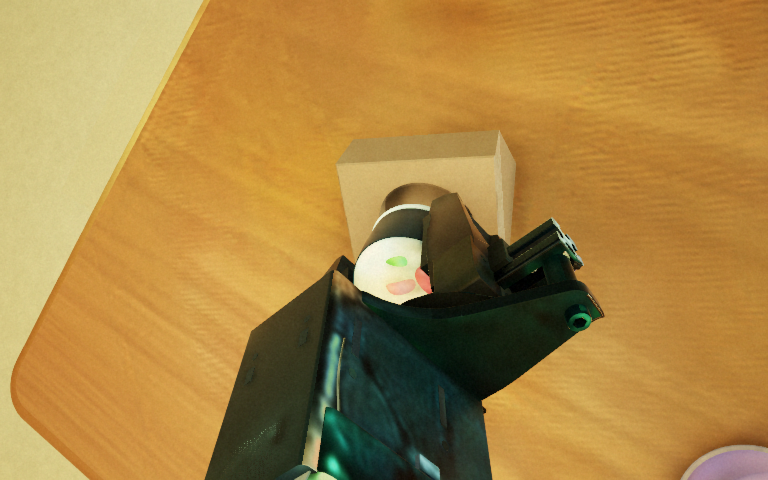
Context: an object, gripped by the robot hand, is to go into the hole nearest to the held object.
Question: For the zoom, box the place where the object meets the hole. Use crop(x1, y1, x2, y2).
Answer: crop(310, 110, 550, 350)
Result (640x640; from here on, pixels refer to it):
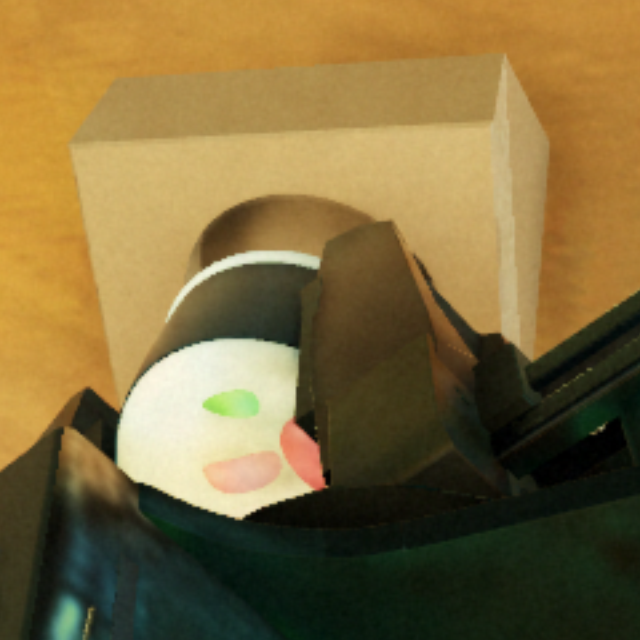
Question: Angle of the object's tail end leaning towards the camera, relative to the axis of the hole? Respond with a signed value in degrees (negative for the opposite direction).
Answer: +5.4
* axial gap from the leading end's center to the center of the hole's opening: 14 mm
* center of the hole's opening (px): [310, 313]
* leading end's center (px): [292, 368]
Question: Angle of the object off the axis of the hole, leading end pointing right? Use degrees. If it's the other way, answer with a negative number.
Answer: -1.1
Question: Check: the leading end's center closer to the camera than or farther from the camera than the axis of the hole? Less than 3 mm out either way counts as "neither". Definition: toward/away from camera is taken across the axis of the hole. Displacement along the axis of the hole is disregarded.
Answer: neither
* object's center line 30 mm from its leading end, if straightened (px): [247, 505]
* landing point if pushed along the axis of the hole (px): [309, 314]
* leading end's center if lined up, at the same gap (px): [293, 366]
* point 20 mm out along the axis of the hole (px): [285, 390]
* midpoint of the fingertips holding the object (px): [269, 383]
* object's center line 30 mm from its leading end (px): [259, 486]
